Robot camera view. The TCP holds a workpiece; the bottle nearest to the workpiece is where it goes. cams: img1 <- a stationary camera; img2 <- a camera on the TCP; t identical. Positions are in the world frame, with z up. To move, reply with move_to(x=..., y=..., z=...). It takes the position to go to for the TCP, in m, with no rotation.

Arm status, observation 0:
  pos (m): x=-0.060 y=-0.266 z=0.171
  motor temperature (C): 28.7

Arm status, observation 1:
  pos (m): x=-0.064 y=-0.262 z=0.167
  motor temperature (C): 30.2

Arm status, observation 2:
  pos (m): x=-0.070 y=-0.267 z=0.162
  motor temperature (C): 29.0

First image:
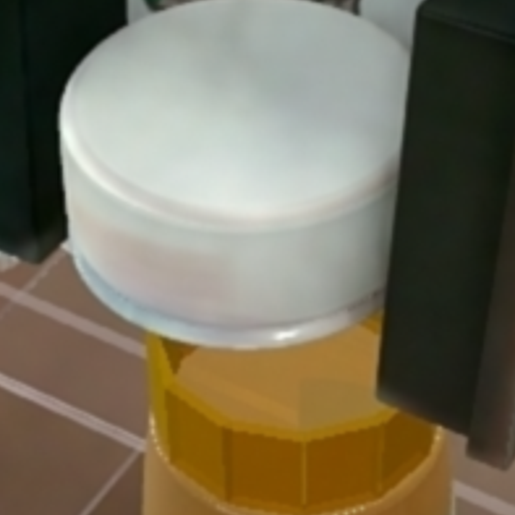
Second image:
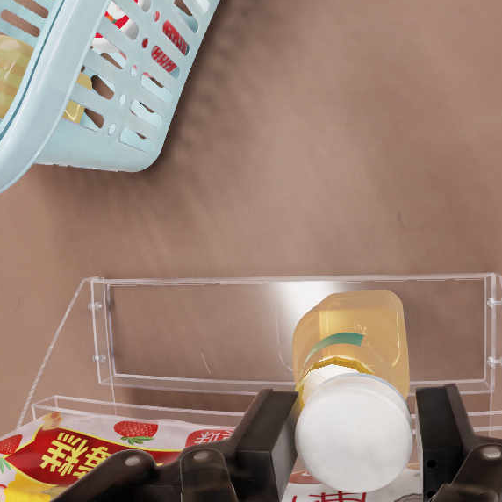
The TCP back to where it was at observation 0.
move_to(x=-0.060, y=-0.266, z=0.171)
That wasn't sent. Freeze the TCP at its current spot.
move_to(x=-0.070, y=-0.267, z=0.162)
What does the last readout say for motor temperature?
29.0 C
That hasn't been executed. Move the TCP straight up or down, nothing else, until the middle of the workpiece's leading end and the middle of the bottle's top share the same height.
move_to(x=-0.070, y=-0.267, z=0.154)
